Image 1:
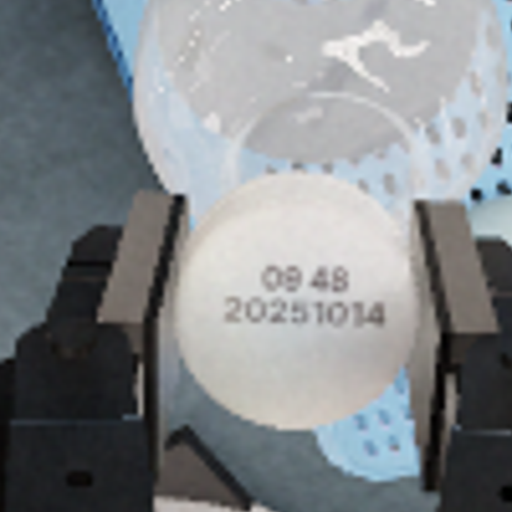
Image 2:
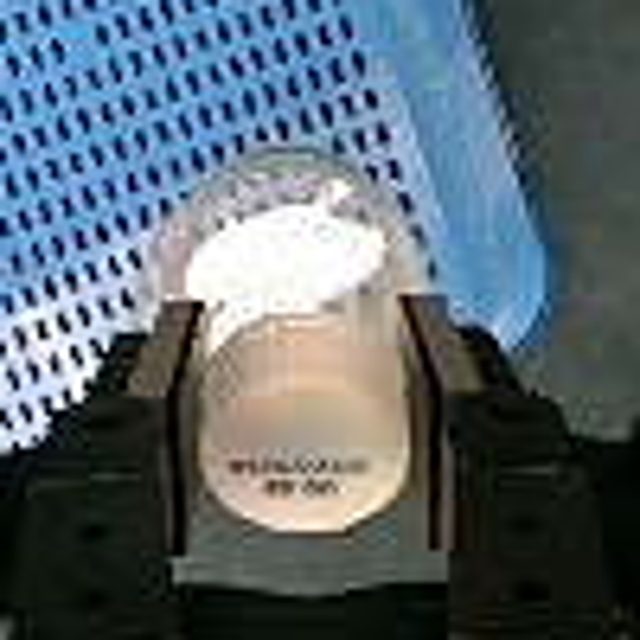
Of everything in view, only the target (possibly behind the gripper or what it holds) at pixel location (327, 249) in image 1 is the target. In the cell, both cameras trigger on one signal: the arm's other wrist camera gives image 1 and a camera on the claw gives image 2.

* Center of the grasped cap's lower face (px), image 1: [295, 287]
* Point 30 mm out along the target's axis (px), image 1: [332, 401]
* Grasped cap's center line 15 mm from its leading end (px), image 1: [296, 317]
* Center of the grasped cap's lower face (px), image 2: [304, 389]
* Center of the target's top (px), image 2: [277, 372]
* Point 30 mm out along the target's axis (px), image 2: [270, 438]
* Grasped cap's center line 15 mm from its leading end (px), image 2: [305, 463]
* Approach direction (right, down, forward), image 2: [0.02, -0.10, 0.99]
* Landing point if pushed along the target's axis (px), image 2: [304, 373]
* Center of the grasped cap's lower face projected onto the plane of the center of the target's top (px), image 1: [295, 248]
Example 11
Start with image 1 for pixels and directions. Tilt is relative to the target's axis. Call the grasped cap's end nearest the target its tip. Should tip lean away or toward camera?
toward
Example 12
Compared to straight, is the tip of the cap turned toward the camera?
No
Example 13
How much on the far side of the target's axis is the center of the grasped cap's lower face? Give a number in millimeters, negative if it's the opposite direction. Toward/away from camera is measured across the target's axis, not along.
0
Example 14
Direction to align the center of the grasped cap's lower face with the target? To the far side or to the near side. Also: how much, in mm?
0 mm
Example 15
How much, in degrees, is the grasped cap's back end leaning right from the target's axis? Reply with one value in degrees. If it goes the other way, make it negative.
1
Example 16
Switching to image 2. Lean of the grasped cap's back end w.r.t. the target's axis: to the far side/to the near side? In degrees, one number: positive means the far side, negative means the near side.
24
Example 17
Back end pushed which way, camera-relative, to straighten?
Toward the camera.
